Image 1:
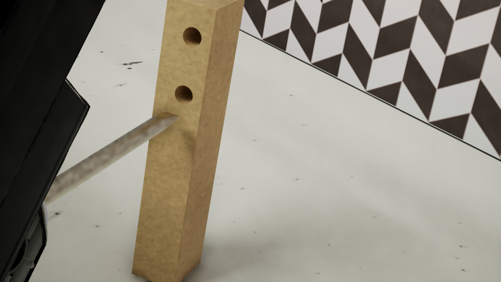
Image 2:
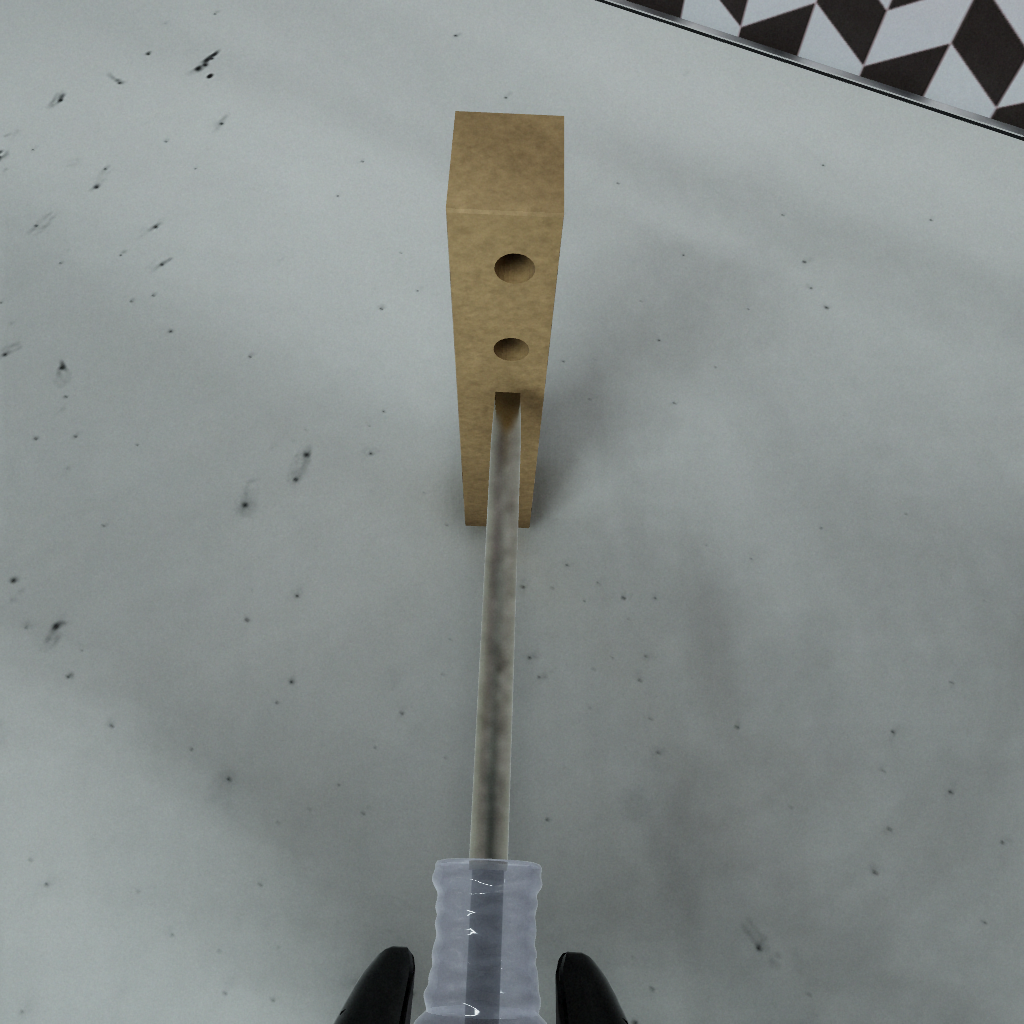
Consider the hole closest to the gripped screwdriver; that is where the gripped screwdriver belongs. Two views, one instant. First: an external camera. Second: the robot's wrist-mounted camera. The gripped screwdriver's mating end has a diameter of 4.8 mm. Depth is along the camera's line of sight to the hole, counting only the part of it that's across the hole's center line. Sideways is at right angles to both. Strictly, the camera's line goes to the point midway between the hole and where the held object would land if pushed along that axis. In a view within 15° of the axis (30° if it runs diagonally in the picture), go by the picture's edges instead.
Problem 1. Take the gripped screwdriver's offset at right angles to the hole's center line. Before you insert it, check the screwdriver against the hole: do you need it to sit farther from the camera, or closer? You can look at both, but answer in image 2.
Closer
